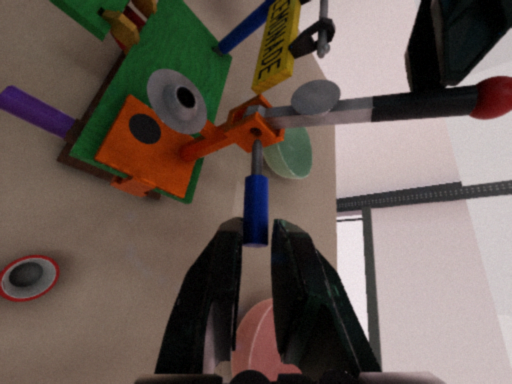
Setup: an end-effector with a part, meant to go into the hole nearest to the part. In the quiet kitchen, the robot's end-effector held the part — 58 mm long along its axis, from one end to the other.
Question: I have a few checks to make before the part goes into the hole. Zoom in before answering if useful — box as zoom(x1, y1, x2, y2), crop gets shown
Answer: zoom(210, 100, 310, 200)
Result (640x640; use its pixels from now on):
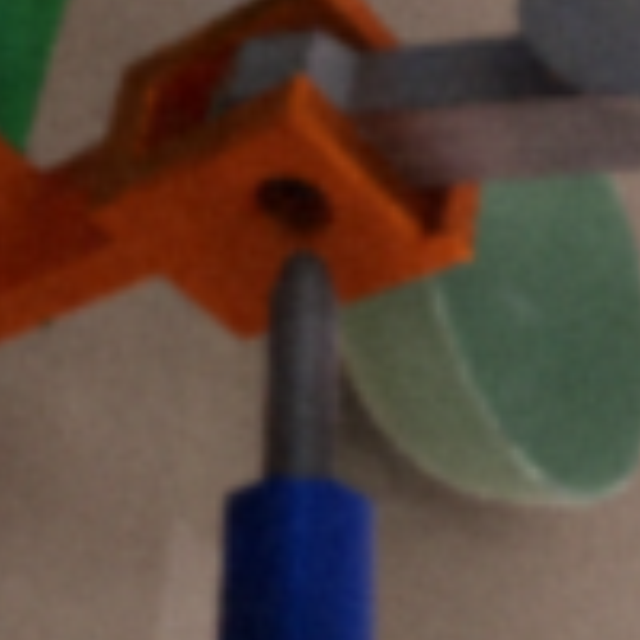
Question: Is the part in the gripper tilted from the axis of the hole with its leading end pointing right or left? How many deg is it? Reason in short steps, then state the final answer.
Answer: Leading end at (304, 260)
30 mm back along its center line: (296, 572)
If it were straight, that would be at (246, 566)
The difference has a component of 49.7 px right
At about 12.49 px/mm, that's 49.7 / 12.49 = 4.0 mm
Its back end leans asin(4.0 / 30) = 8° that way, so its leading end points left
=> 8° left
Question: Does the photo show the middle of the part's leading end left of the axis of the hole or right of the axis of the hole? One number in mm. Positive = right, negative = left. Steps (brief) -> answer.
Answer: Leading end at (304, 260), hole at (289, 206)
Gap along the axis ≈ 5.2 mm
Pushed straight in, it lands at (313, 213)
Its miss has a component of 24.3 px right
Scale that way ≈ 11.15 px/mm
Offset = 24.3 / 11.15 = 2.2 mm
=> 2.2
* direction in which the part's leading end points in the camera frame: [0.02, -0.92, 0.38]
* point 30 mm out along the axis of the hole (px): (231, 501)
